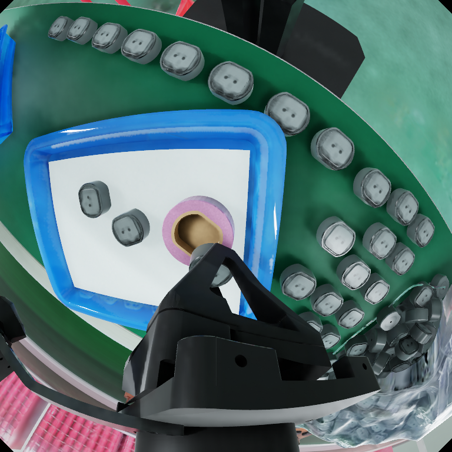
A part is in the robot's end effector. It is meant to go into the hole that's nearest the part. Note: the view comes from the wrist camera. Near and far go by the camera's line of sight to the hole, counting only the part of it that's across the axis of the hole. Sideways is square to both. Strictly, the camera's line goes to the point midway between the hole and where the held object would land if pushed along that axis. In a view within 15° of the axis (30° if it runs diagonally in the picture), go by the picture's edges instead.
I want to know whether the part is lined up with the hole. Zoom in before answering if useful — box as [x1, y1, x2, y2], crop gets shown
[150, 180, 300, 330]
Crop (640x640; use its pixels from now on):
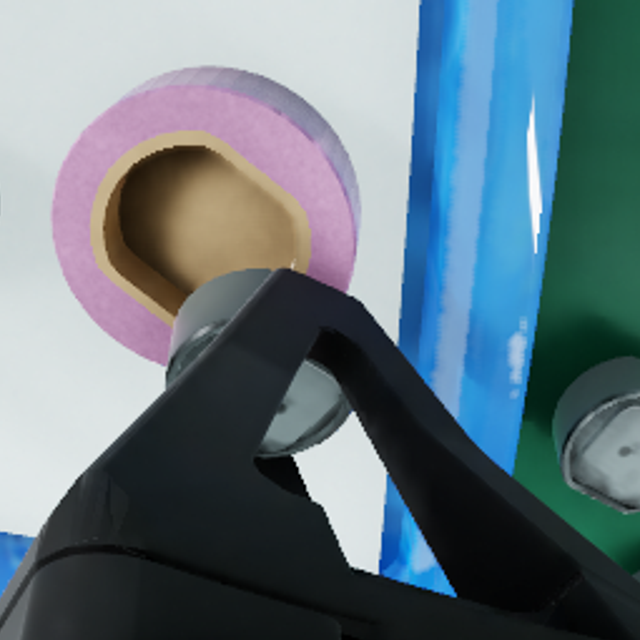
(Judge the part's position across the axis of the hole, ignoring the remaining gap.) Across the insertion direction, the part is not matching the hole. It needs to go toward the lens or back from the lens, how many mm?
Toward the lens, 9.1 mm.
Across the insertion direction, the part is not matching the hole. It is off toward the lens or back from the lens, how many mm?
Back from the lens, 9.1 mm.
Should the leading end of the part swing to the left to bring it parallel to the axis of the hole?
No
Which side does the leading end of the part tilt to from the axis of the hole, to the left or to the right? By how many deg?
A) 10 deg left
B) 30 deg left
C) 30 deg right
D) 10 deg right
A
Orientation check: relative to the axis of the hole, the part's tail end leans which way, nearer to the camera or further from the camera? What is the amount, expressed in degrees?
Further, 7 deg
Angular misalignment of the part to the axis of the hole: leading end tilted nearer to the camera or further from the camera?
Nearer
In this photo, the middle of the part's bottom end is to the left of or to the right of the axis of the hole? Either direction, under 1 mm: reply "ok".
Right
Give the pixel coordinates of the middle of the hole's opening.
[197, 240]
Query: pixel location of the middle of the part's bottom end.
[263, 337]
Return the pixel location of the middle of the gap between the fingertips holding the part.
[272, 349]
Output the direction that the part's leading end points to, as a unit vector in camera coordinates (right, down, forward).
[-0.03, -0.50, 0.86]
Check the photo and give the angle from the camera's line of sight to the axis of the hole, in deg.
26 deg
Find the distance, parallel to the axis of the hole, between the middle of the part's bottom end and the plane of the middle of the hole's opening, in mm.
4.1 mm
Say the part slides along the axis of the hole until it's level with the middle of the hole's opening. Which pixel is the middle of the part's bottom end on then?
[266, 325]
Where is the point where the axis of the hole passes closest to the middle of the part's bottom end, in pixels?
[191, 250]
